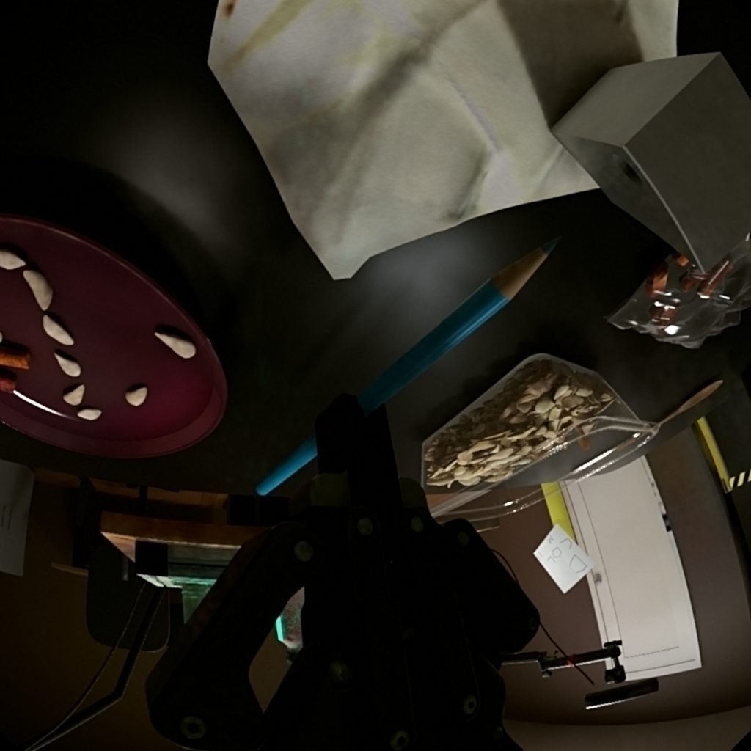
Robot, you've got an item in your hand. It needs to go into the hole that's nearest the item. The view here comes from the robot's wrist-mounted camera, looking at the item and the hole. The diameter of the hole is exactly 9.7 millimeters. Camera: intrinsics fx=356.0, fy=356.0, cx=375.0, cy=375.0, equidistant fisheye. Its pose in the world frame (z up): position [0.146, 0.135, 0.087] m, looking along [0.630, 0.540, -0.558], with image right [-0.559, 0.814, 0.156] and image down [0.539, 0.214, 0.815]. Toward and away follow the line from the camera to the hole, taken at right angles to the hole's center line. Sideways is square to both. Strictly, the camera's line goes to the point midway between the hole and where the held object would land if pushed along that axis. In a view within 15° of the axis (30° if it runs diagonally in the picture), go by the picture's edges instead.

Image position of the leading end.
(562, 235)

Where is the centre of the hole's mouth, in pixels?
(628, 171)

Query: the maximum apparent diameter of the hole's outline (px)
45 px

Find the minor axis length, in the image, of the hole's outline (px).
9 px

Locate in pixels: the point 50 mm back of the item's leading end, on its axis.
(420, 356)

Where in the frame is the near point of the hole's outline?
(631, 167)

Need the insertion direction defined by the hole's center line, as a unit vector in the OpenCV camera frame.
[0.56, -0.54, -0.63]

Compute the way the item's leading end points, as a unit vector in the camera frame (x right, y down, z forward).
[0.58, -0.52, -0.62]

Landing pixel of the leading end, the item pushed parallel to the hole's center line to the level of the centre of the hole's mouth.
(630, 171)

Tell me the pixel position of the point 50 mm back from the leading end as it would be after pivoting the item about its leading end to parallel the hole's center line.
(424, 359)

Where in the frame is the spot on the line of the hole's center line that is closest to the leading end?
(561, 233)

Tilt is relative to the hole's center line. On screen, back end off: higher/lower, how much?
Higher, 2°

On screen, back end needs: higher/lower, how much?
Lower, 2°

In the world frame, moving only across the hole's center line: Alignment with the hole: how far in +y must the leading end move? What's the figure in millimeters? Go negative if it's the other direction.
1.0

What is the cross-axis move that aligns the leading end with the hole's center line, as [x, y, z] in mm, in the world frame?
[0.0, 1.0, -1.4]

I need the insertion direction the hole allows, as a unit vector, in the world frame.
[-1.00, 0.00, 0.00]

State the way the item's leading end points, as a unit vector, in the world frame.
[-1.00, 0.03, 0.01]
